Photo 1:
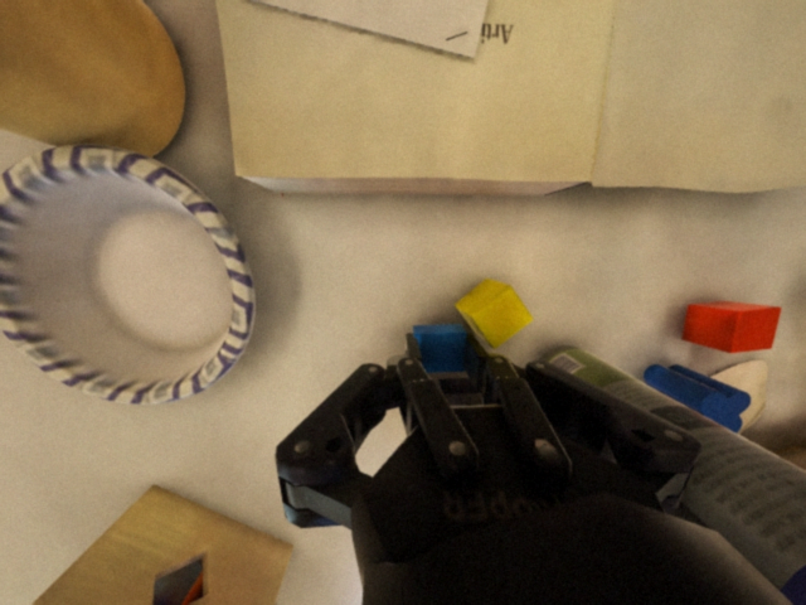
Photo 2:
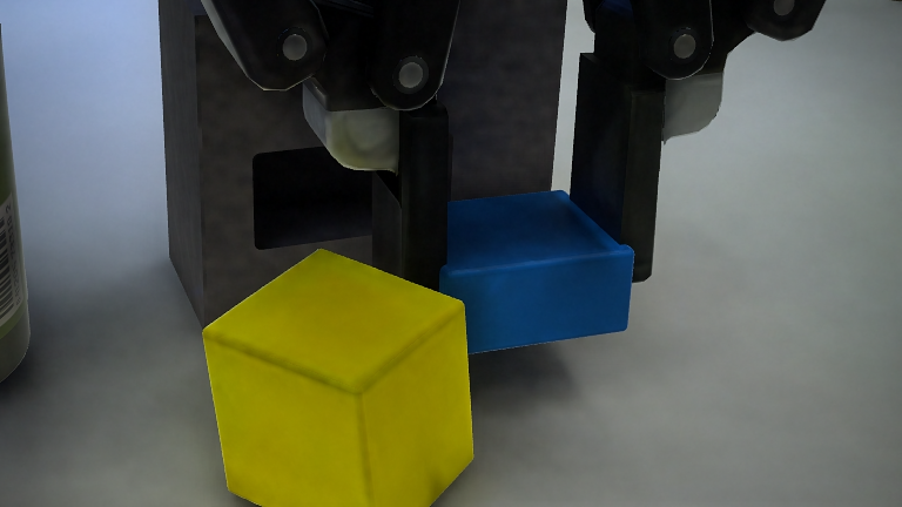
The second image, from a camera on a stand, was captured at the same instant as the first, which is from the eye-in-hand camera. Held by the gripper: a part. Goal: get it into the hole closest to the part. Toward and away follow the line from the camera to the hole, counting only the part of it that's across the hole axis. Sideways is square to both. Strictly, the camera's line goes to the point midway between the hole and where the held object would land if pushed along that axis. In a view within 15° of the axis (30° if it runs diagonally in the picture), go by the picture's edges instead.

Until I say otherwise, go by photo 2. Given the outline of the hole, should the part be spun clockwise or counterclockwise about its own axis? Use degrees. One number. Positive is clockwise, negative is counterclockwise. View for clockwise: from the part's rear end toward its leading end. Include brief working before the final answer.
Across its leading end, its midline runs from (387, 247) to (561, 226)
Matched to the hole, that would run from (386, 249) to (562, 224)
So it's rolled about 1° clockwise
=> -1
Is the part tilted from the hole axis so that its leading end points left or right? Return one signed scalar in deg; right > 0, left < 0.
-2
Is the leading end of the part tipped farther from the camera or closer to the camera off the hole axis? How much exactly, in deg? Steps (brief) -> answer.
Leading end at (476, 236)
20 mm back along its center line: (519, 281)
If it were straight, that would be at (518, 288)
The difference has a component of 4.8 px closer to the camera
At about 4.52 px/mm, that's 4.8 / 4.52 = 1.1 mm
Its rear end leans asin(1.1 / 20) = 3° that way, so its leading end points farther from the camera
=> farther, 3°
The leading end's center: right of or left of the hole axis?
right
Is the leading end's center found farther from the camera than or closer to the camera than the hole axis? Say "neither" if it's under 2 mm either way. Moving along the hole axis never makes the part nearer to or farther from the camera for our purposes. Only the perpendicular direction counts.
farther
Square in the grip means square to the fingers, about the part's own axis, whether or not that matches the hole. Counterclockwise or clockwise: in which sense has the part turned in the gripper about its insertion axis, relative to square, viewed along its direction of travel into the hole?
Clockwise
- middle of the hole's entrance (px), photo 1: (467, 385)
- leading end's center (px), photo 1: (438, 366)
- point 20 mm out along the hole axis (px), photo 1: (468, 358)
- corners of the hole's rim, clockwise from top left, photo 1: (438, 379), (489, 377), (500, 392), (443, 394)
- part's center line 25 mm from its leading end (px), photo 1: (438, 334)
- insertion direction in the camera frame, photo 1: [0.03, 0.98, 0.22]
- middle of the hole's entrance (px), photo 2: (354, 190)
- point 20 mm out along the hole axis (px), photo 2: (390, 239)
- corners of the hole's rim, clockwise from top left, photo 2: (252, 154), (454, 131), (449, 224), (253, 250)
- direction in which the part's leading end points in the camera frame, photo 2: [-0.37, -0.40, 0.84]
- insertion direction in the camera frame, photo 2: [-0.36, -0.46, 0.81]
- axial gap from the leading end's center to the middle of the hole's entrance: 11.5 mm
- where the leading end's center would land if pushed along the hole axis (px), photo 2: (453, 209)
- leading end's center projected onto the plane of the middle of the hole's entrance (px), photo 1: (437, 381)
